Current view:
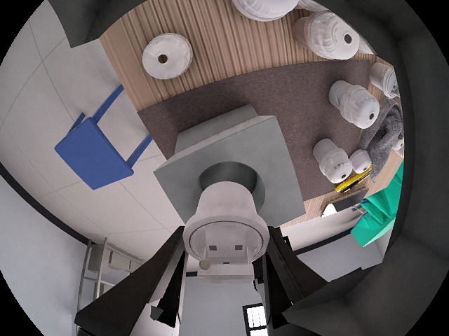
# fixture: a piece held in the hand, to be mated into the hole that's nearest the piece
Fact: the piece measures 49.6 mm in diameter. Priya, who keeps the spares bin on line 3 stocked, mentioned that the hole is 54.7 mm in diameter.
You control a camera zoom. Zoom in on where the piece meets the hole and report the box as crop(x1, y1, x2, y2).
crop(120, 110, 310, 300)
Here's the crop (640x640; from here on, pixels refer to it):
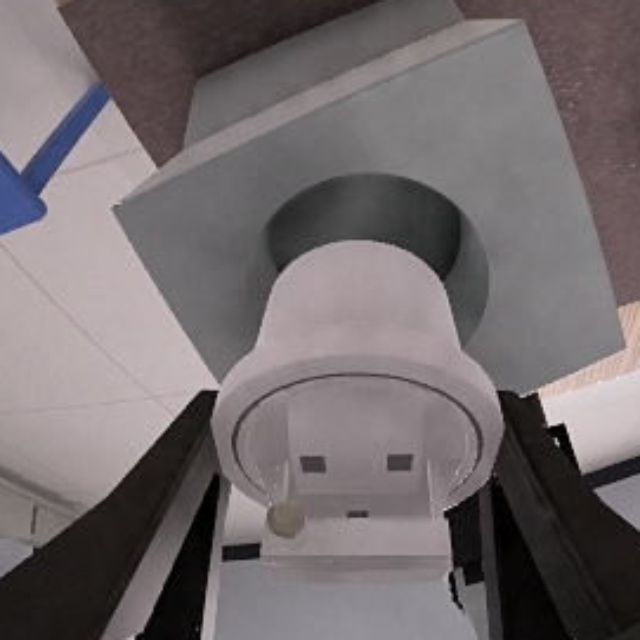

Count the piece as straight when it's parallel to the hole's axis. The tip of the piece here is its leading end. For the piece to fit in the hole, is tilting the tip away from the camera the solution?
Yes

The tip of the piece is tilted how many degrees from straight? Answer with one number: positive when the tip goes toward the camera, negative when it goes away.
+10°

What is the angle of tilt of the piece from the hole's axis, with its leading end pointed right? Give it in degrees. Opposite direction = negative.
1

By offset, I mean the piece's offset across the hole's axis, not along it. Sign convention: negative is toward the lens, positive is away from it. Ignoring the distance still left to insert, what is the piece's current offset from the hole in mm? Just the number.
3

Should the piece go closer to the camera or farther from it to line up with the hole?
Closer
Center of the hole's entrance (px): (368, 291)
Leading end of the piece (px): (358, 315)
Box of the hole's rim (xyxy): [246, 173, 489, 389]
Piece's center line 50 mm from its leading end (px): (356, 516)
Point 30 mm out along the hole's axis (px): (373, 367)
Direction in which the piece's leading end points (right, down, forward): [0.01, -0.46, 0.89]
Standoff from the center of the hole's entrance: 5 mm
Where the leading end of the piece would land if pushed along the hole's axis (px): (358, 305)
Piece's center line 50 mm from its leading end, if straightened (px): (362, 481)
